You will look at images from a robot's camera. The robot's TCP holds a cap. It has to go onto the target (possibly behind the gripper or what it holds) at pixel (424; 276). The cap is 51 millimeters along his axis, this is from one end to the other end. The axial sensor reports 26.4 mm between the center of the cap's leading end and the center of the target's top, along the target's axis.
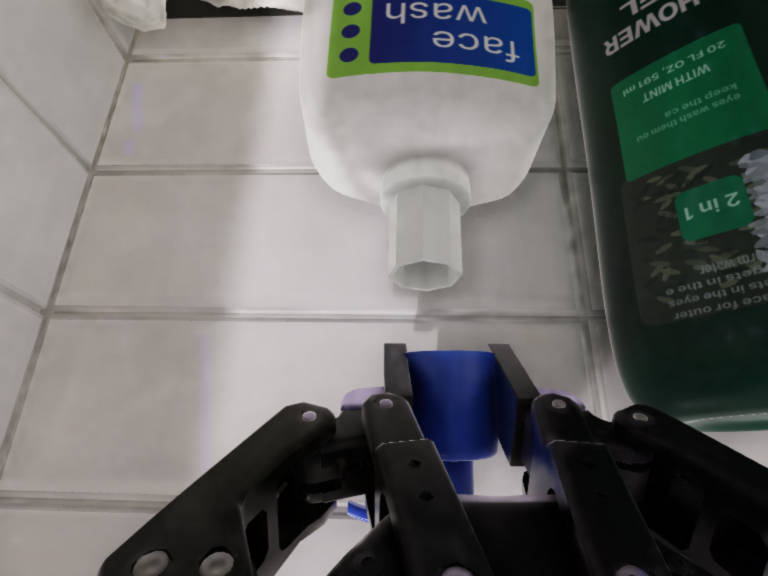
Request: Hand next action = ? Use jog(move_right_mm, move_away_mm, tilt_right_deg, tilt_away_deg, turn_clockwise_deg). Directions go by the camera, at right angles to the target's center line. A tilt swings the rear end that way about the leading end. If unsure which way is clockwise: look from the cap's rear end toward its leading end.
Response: jog(-7.2, -2.8, 0, -13, 0)
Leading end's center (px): (447,353)
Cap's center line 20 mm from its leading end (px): (449,418)
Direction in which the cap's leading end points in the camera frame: [0.00, -0.98, 0.19]
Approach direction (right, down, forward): [0.03, -0.91, 0.41]
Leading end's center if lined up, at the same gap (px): (425,351)
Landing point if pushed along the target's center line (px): (446,279)
